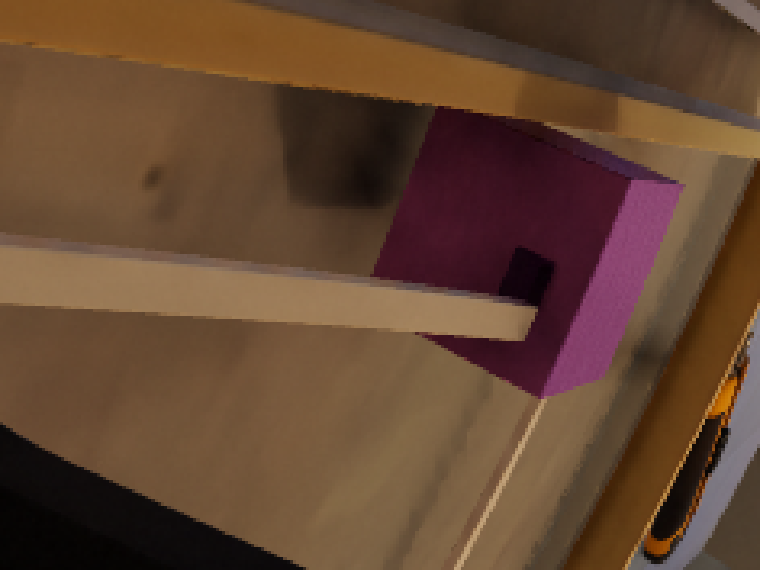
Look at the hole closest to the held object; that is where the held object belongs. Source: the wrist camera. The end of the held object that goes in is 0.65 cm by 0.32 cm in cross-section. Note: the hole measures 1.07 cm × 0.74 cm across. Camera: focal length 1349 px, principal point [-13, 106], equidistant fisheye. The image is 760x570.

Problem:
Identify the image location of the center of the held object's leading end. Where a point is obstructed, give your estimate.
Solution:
[522, 320]
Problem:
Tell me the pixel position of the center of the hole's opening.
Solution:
[524, 285]
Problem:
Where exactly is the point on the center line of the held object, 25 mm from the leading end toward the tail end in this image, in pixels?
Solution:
[446, 317]
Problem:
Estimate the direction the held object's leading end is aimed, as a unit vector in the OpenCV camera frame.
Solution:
[0.75, 0.15, 0.65]
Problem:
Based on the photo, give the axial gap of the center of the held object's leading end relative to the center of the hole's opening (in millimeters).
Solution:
4.2
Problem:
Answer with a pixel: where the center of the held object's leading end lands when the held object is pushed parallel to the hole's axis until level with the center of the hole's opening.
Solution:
[532, 319]
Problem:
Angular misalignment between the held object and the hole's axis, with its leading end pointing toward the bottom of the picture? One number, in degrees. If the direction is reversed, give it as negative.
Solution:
5.0
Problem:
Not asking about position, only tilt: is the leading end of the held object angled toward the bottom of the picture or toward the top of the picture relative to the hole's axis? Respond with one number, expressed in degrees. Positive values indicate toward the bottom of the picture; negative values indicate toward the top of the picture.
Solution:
5.0
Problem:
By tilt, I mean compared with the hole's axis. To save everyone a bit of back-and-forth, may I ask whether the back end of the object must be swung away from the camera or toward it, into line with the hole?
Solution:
Toward
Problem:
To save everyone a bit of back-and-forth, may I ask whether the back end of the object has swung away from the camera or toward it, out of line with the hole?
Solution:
Away
